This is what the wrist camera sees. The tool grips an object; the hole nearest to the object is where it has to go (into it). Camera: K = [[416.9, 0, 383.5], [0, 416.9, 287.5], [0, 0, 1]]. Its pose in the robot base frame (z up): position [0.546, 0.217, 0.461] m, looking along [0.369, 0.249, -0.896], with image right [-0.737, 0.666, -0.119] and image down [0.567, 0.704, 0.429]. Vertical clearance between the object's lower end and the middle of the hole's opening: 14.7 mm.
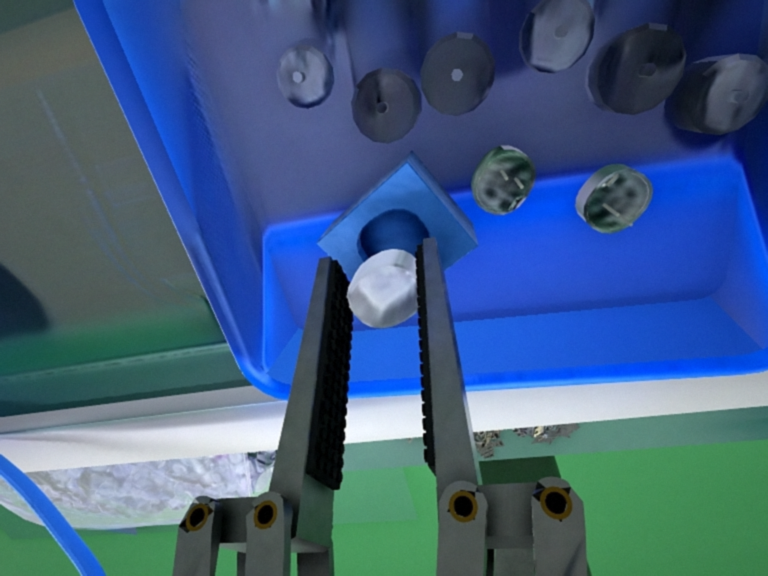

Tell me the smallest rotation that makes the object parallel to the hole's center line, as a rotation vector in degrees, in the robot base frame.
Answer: [0, -1, 0]
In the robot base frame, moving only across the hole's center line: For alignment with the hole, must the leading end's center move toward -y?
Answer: yes
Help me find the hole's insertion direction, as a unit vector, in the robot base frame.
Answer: [0.00, 0.00, -1.00]
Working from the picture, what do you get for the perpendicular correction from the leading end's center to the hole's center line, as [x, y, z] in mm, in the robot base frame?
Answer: [-6.5, -7.7, 0.0]
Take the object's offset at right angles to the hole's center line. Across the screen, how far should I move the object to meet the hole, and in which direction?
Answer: 2.8 mm to the left
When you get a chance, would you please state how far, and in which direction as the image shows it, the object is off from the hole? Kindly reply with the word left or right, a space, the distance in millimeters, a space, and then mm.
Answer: right 2.8 mm
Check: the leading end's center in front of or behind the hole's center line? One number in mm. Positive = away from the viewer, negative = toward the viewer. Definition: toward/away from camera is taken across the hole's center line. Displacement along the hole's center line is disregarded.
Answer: 9.7
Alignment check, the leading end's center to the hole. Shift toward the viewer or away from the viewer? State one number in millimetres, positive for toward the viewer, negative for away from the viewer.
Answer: 9.7
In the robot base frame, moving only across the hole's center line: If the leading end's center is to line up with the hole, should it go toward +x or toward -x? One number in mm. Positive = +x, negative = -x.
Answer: -6.5
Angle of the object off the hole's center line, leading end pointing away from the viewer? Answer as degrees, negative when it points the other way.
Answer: 0
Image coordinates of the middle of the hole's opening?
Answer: [392, 243]
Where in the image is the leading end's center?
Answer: [389, 280]
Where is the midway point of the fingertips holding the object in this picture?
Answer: [383, 272]
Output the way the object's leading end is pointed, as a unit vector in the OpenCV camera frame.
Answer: [0.13, -0.43, 0.89]
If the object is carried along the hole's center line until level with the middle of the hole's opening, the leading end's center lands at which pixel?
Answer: [393, 266]
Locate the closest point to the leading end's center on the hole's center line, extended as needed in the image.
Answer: [388, 256]
